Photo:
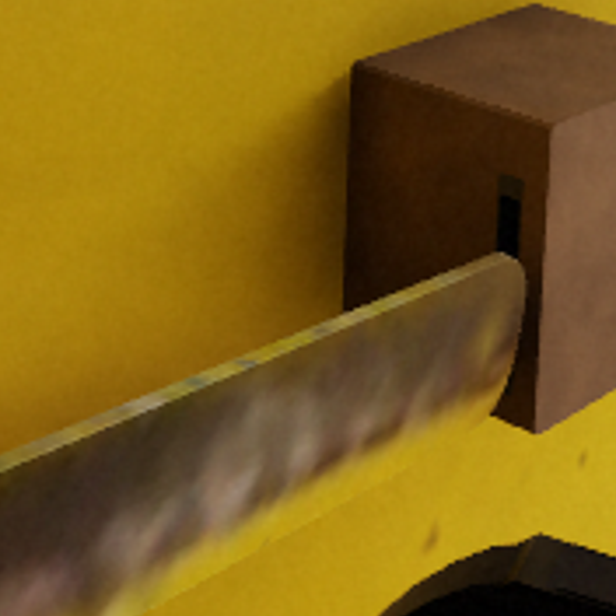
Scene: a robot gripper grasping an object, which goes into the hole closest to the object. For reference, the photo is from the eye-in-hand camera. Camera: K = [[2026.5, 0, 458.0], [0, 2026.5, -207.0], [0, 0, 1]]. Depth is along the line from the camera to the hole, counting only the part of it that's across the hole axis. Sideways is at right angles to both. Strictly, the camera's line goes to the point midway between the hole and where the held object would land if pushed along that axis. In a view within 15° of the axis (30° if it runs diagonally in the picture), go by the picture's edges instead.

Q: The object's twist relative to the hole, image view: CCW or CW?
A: CW
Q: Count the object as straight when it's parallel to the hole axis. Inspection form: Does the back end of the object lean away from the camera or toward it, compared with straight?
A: The back end leans 11.5° toward the camera.
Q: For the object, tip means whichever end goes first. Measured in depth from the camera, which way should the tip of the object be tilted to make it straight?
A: Toward the camera
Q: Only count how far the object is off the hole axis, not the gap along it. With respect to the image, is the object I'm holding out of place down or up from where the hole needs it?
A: down
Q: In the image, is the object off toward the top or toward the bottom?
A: Bottom
